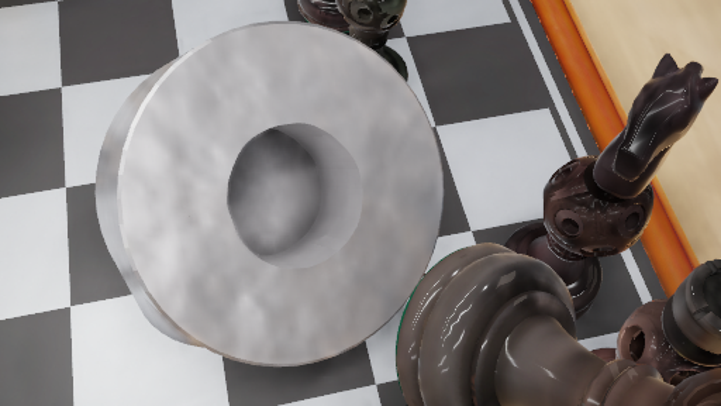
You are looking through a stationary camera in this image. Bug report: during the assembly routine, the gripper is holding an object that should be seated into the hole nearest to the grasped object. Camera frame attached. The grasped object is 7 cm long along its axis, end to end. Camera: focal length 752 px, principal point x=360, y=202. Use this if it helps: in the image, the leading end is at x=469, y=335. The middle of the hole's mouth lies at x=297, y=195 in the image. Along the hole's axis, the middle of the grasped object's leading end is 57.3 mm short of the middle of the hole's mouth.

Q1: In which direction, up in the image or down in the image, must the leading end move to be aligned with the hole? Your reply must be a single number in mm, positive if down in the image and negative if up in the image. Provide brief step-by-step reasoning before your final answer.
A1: Leading end at x=469, y=335, hole at x=297, y=195
Gap along the axis ≈ 57.3 mm
Pushed straight in, it lands at x=321, y=280
Its miss has a component of 76.6 px down in the image
Scale that way ≈ 4.65 px/mm
Offset = 76.6 / 4.65 = 16.5 mm
Final answer: -16.5
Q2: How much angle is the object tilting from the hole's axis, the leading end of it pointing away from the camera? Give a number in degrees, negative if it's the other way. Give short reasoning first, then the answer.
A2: Leading end at x=469, y=335
20 mm back along its center line: x=574, y=383
If it were straight, that would be at x=558, y=368
The difference has a component of 20.4 px away from the camera
At about 6.07 px/mm, that's 20.4 / 6.07 = 3.4 mm
Its back end leans asin(3.4 / 20) = 10° that way, so its leading end points towards the camera
Final answer: -10
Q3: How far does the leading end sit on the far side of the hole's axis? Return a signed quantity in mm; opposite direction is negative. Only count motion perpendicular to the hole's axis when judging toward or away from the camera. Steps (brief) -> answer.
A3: Leading end at x=469, y=335, hole at x=297, y=195
Gap along the axis ≈ 57.3 mm
Pushed straight in, it lands at x=321, y=280
Its miss has a component of 44.5 px away from the camera
Scale that way ≈ 4.29 px/mm
Offset = 44.5 / 4.29 = 10.4 mm
Final answer: +10.4
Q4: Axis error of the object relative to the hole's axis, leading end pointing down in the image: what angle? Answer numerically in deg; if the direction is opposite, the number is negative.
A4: -4
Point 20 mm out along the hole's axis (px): x=334, y=200
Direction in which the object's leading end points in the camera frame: [-0.55, -0.16, 0.82]
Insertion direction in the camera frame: [-0.43, -0.05, 0.90]
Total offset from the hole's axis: 19.5 mm
